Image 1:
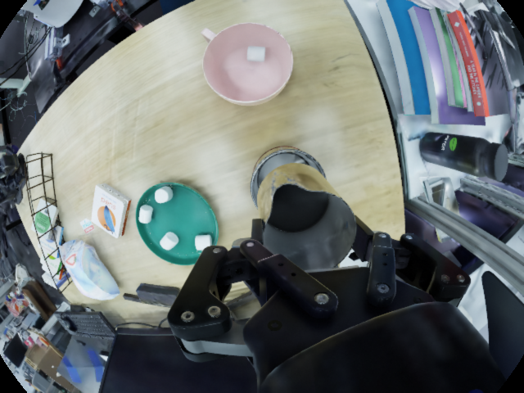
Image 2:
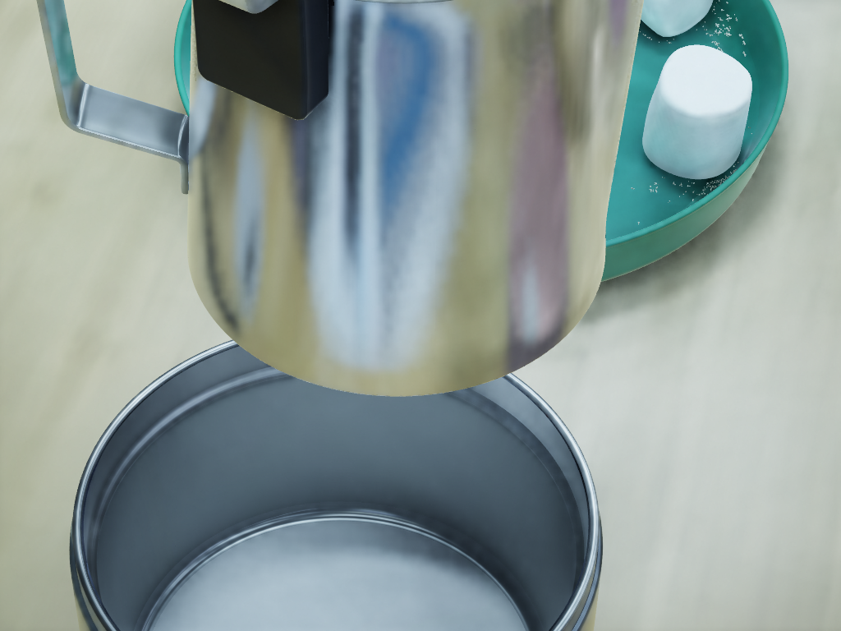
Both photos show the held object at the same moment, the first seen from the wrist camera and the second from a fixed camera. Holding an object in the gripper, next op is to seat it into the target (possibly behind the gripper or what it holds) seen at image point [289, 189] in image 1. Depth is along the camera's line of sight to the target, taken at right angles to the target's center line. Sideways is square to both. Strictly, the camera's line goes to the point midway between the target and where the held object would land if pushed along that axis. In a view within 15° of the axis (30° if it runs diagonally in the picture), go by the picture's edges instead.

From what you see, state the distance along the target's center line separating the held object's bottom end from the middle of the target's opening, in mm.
80.8
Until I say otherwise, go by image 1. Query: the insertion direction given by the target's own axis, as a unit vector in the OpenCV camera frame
[0.00, -0.30, 0.95]
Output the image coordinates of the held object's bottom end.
[294, 199]
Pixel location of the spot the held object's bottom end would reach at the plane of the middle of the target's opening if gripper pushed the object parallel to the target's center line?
[286, 182]
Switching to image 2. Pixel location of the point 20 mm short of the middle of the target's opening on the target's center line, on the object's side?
[335, 449]
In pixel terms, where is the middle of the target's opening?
[336, 510]
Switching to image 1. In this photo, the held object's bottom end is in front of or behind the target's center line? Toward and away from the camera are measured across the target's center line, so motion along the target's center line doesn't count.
in front
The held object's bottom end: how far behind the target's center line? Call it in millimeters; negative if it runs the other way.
-12.2
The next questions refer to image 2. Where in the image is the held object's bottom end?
[396, 244]
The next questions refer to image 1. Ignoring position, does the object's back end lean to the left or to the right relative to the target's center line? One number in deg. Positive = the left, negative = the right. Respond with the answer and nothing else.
0
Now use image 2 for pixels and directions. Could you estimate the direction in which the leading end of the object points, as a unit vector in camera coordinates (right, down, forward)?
[-0.02, 0.70, 0.72]
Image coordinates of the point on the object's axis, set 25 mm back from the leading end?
[397, 145]
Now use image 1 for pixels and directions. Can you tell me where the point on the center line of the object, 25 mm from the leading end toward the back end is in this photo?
[298, 208]
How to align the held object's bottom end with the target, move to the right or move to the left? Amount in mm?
0.6 mm right
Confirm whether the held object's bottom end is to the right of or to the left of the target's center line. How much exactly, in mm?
0.6 mm left
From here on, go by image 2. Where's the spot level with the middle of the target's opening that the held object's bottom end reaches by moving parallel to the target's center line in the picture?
[393, 514]
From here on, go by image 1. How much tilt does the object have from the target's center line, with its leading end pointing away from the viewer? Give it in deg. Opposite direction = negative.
0
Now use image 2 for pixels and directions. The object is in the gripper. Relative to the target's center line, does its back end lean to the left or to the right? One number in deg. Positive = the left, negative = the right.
0
